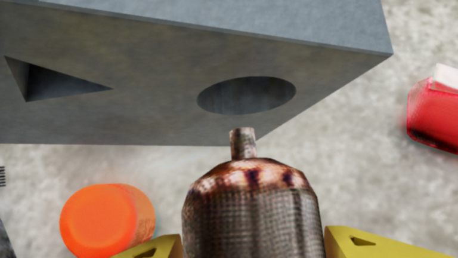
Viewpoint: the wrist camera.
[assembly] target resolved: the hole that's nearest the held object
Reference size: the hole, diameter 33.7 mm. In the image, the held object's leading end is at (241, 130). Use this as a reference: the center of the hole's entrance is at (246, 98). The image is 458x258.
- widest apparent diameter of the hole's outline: 100 px
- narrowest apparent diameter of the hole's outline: 37 px
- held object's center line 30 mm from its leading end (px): (251, 246)
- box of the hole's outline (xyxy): [196, 76, 295, 114]
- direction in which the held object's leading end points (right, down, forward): [-0.07, -0.96, 0.29]
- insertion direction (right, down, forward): [-0.08, -0.95, 0.29]
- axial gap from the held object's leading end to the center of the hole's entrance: 16.8 mm
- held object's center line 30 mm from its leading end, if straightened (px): (253, 246)
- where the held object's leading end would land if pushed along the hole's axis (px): (236, 75)
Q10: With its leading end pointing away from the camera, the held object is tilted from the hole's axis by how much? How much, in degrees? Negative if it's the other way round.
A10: 0
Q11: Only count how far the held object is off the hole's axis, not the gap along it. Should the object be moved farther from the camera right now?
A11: Yes
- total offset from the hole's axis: 18.8 mm
